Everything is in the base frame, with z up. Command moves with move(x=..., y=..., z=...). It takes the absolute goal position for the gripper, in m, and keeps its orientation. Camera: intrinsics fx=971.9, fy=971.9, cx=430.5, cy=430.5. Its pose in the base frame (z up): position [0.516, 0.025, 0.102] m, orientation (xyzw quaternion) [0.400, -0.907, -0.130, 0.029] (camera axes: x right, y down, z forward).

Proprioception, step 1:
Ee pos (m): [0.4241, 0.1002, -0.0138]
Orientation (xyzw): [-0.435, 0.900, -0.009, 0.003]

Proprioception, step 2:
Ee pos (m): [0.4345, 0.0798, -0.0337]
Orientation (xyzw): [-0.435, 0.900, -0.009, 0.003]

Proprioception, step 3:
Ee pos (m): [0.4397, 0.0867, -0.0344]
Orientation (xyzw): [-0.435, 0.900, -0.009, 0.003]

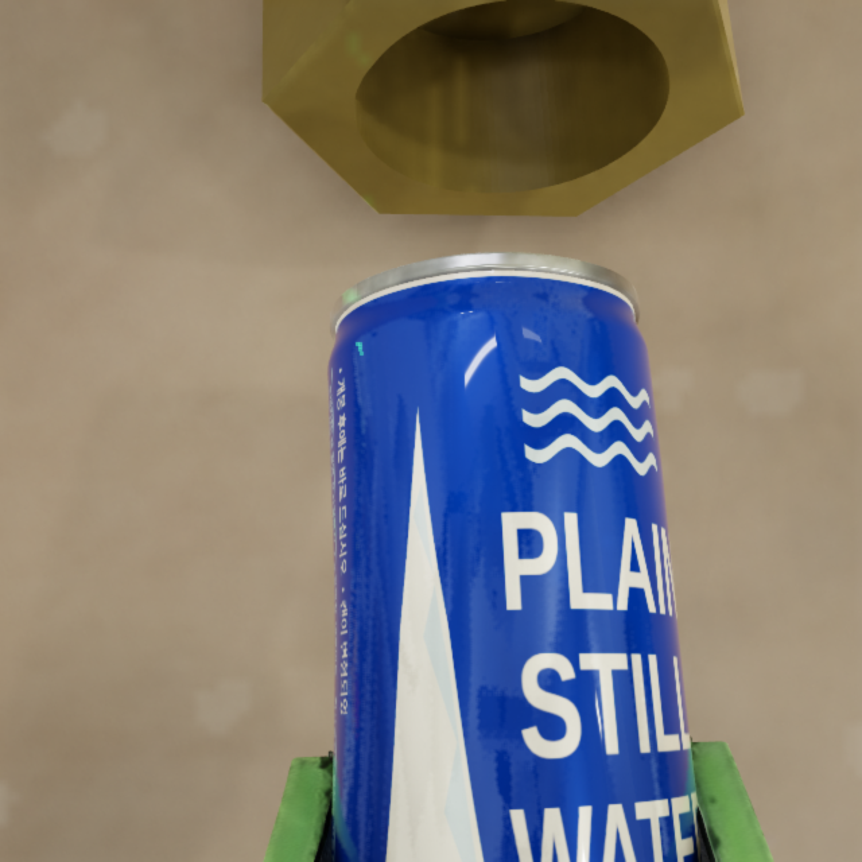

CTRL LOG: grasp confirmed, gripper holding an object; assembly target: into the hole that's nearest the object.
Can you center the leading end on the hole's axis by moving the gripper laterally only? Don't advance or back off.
move(x=0.4370, y=0.0800, z=-0.0311)
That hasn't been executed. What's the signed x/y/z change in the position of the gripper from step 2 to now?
[0.0052, 0.0069, -0.0007]
